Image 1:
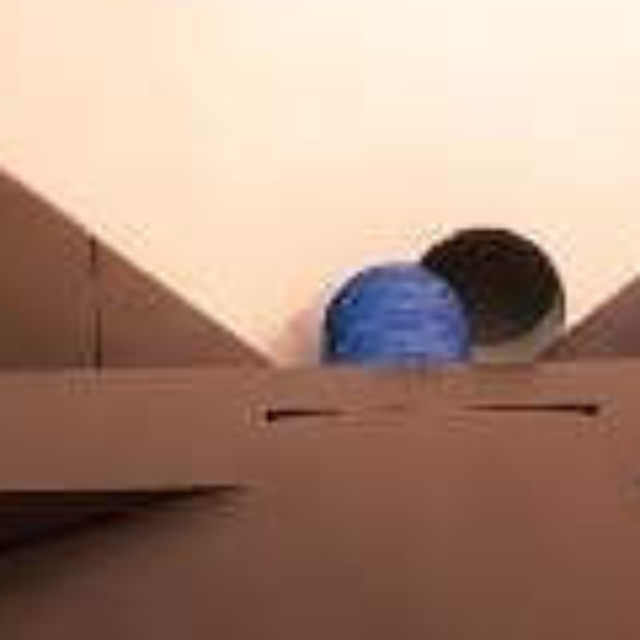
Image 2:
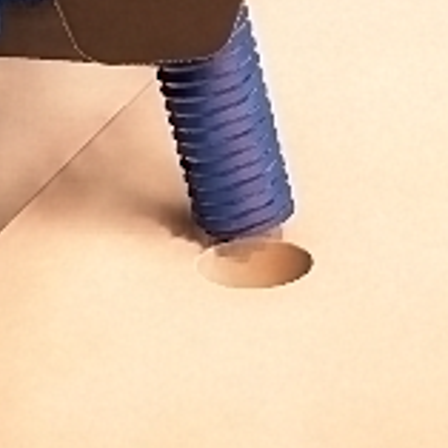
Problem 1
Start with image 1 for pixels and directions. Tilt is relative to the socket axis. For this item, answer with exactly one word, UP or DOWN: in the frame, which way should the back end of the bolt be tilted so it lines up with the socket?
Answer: UP
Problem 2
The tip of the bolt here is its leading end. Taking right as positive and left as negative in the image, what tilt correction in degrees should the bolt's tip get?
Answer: 3°
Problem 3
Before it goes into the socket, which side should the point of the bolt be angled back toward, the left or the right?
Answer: It should be angled back toward the right.
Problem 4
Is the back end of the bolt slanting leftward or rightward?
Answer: It slants rightward.
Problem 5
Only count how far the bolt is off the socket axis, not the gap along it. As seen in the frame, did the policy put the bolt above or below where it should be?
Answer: Below
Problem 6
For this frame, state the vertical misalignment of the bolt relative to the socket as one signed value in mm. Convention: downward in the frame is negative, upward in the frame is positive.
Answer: -1.0 mm
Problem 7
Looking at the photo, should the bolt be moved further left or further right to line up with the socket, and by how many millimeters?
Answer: Further right, 4.9 mm
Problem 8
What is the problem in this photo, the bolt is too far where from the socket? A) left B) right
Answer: A
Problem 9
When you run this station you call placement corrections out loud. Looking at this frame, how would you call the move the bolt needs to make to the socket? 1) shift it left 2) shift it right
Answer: 2
